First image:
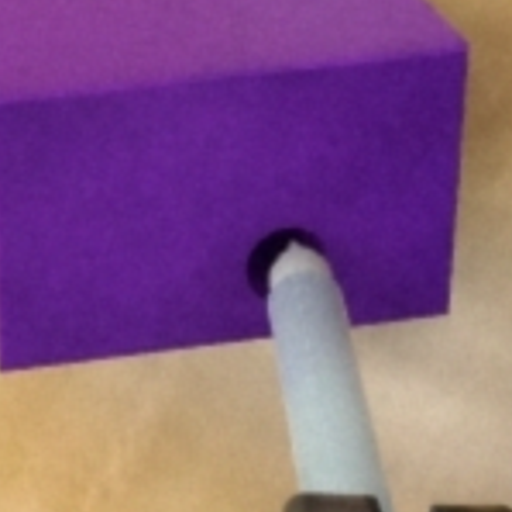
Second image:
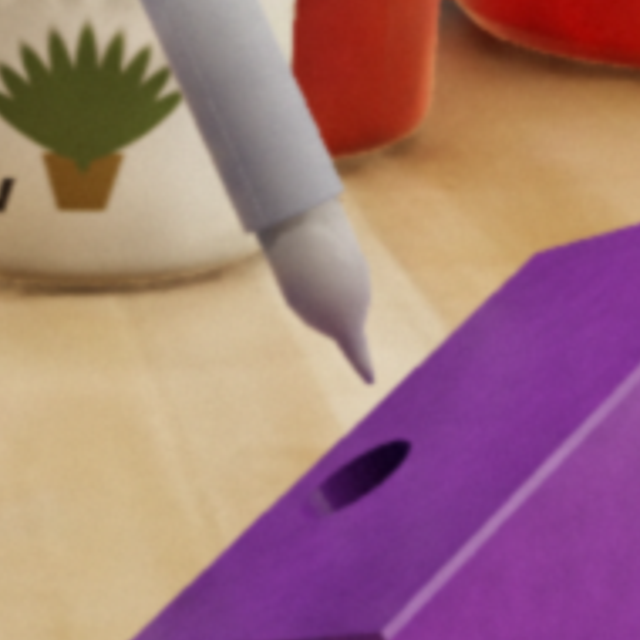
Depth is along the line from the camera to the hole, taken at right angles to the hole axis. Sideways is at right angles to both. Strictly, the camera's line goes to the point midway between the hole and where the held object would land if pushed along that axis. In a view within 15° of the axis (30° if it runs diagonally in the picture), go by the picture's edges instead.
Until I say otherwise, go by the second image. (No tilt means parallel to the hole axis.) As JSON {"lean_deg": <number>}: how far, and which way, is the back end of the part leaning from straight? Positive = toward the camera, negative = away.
{"lean_deg": -5.8}

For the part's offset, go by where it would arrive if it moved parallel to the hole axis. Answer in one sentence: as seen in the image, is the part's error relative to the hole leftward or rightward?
Its error is rightward.

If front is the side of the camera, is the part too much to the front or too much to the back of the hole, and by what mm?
Too much to the front, 4.9 mm.

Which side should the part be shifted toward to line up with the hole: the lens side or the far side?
the far side

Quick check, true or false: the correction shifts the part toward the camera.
False

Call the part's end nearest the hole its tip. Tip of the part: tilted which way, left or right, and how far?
10.0° to the left
